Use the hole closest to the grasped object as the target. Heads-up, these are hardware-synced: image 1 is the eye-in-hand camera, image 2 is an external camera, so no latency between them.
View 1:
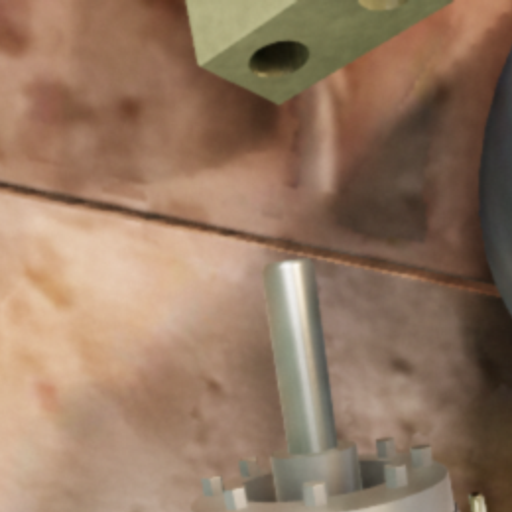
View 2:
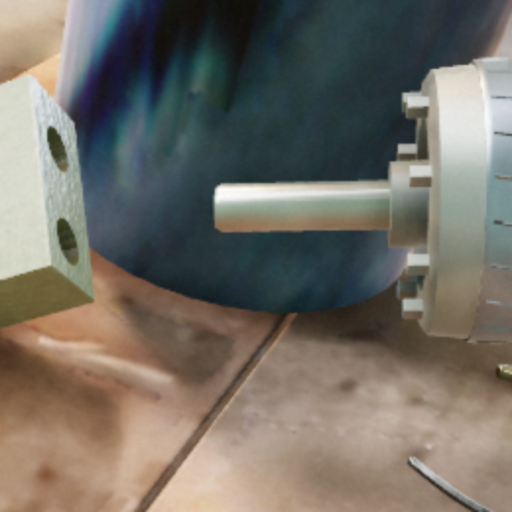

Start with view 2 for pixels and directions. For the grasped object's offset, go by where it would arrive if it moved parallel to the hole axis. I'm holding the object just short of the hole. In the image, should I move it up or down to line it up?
up

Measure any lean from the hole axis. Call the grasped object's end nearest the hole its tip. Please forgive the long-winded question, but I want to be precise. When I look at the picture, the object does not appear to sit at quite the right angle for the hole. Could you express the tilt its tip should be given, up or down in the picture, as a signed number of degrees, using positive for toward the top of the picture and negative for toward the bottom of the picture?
-16°

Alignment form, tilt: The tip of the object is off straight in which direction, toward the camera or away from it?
The tip is off straight by 5° toward the camera.

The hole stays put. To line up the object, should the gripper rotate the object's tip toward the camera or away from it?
Rotate the tip 5° away from the camera.

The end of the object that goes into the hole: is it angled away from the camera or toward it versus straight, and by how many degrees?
Toward the camera, 5°

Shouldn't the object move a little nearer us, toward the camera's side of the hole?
No

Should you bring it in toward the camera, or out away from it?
Out away from it
